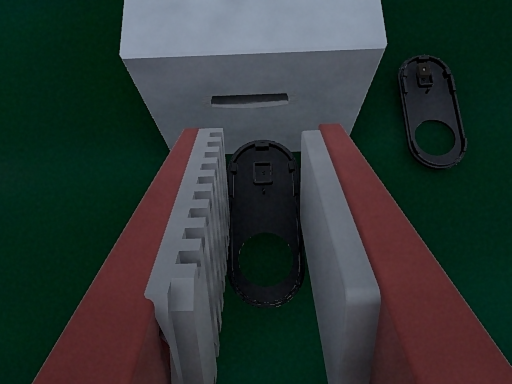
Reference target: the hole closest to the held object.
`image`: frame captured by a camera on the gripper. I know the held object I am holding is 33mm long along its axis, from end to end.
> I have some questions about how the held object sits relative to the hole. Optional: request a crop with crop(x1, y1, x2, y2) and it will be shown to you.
crop(170, 60, 460, 350)
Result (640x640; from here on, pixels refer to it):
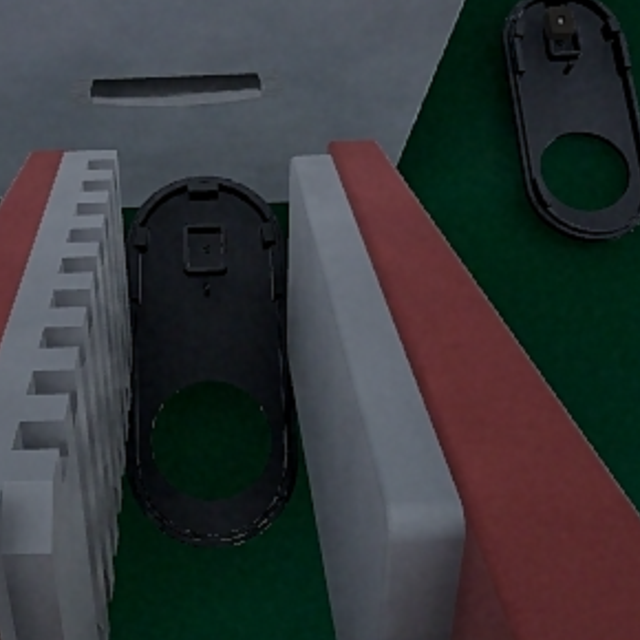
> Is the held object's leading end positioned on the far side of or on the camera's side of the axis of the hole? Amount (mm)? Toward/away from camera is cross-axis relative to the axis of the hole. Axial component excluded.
Far side, 3.4 mm
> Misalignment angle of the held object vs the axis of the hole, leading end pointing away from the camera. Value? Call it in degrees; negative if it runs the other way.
0
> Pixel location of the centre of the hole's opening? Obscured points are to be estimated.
(176, 91)
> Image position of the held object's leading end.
(202, 175)
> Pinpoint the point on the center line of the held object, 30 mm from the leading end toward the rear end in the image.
(213, 513)
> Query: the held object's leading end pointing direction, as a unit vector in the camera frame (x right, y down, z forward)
[-0.02, -0.95, 0.31]
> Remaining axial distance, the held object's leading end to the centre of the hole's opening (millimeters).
6.8 mm
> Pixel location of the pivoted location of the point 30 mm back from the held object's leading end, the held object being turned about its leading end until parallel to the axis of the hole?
(214, 512)
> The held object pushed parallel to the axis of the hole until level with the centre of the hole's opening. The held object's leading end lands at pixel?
(200, 109)
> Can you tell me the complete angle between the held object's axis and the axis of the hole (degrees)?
0 deg
